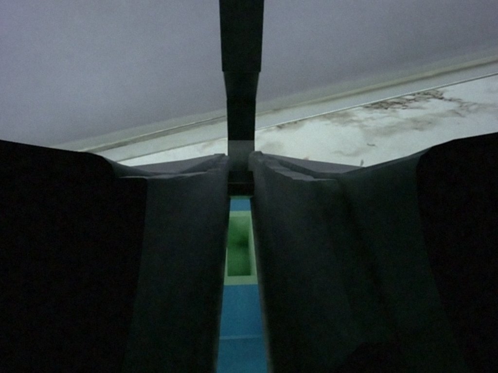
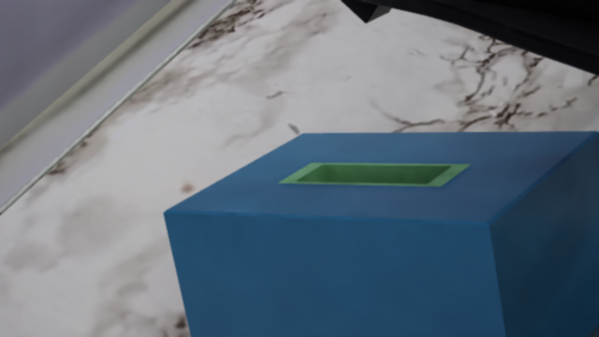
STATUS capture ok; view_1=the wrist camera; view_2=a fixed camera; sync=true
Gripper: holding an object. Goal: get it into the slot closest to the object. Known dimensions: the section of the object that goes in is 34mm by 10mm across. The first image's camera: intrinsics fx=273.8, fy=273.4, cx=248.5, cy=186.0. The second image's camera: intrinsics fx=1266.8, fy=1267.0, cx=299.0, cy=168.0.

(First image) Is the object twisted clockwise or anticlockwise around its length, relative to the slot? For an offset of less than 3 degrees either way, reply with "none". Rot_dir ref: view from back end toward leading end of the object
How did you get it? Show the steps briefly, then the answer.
Across its leading end, its midline runs from [228, 199] to [254, 199]
Matched to the slot, that would run from [228, 199] to [254, 198]
So it's rolled about 2° clockwise
So: none

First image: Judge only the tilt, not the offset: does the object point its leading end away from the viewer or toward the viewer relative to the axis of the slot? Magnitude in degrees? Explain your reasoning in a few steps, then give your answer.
Leading end at [241, 199]
50 mm back along its center line: [241, 59]
If it were straight, that would be at [244, 60]
The difference has a component of 0.1 px away from the viewer
At about 1.05 px/mm, that's 0.1 / 1.05 = 0.1 mm
Its back end leans asin(0.1 / 50) = 0° that way
So: 0 degrees

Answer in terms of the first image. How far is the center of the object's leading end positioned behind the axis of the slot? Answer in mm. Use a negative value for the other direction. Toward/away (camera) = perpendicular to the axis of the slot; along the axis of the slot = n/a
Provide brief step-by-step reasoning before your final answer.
The first image: leading end at [241, 199], slot at [239, 243]
The second image: leading end at [377, 17], slot at [372, 173]
Let g be the gap along the axis, d the offset away from the first image's camera, and s the offset to the right in the first image
s ≈ 0.1 mm
In the first image it looks 16.5 mm out along the axis: 0.63 g + 0.78 d = 16.5
In the second image it looks 34.3 mm out along the axis: 0.96 g + 0.17 d + 0.23 s = 34.3
Solving: g = 37.3 mm, d = -9.0 mm
So: -9.0

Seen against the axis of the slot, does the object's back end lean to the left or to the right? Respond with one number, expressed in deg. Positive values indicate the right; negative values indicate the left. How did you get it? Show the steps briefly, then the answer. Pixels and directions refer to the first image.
Leading end at [241, 199]
50 mm back along its center line: [241, 59]
If it were straight, that would be at [244, 60]
The difference has a component of 3.5 px to the left
At about 3.76 px/mm, that's 3.5 / 3.76 = 0.9 mm
Its back end leans asin(0.9 / 50) = 1° that way, so its leading end points to the right
So: -1
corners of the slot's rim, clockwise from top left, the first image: [227, 216], [249, 216], [255, 275], [227, 276]
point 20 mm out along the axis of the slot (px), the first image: [240, 214]
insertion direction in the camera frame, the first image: [-0.04, 0.77, 0.64]
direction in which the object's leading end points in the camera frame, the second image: [0.19, 0.94, 0.29]
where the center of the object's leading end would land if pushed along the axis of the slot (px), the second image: [403, 174]
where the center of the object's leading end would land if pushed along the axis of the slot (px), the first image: [239, 258]

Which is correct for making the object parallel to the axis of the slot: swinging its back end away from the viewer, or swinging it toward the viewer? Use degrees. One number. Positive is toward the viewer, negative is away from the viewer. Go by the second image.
-1
